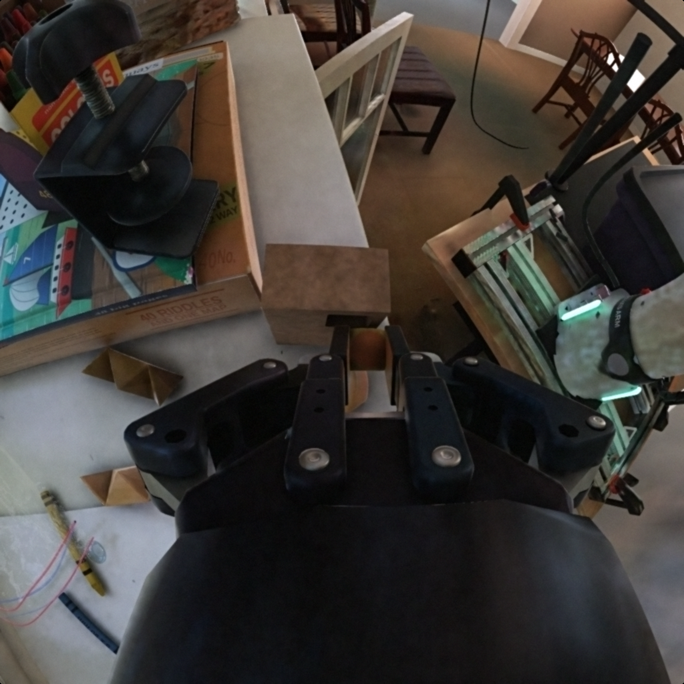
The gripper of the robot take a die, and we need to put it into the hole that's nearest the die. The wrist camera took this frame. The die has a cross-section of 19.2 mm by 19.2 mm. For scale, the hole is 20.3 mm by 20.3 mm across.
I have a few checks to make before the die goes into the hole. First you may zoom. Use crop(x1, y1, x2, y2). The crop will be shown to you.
crop(300, 260, 450, 410)
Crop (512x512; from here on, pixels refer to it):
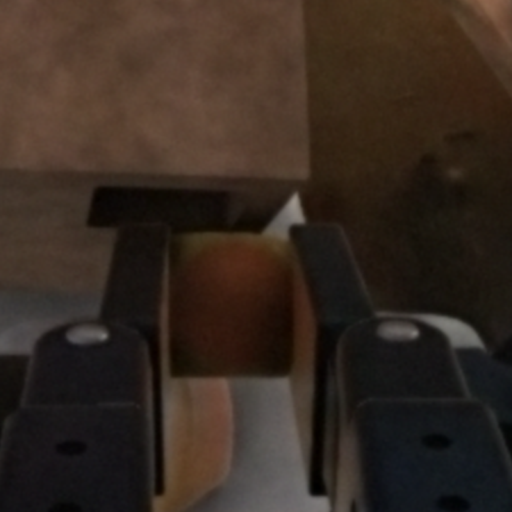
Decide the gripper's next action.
Tilt the die's rear end 7° toward the camera, pivoting on its leading end. Move the die 7 mm left and 10 mm toward the camera. Then slide it straight in.
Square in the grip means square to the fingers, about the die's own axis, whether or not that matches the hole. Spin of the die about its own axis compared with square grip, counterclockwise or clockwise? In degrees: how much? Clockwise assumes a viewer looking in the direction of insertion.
10° clockwise
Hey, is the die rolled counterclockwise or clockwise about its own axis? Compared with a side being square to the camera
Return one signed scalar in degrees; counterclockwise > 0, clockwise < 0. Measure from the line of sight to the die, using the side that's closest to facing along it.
-11
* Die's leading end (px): (221, 239)
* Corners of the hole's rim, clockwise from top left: (95, 185), (258, 191), (228, 231), (85, 227)
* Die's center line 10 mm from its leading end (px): (221, 311)
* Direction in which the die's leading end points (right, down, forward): [0.01, -1.00, 0.08]
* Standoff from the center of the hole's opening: 2 mm
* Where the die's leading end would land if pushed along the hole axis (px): (221, 228)
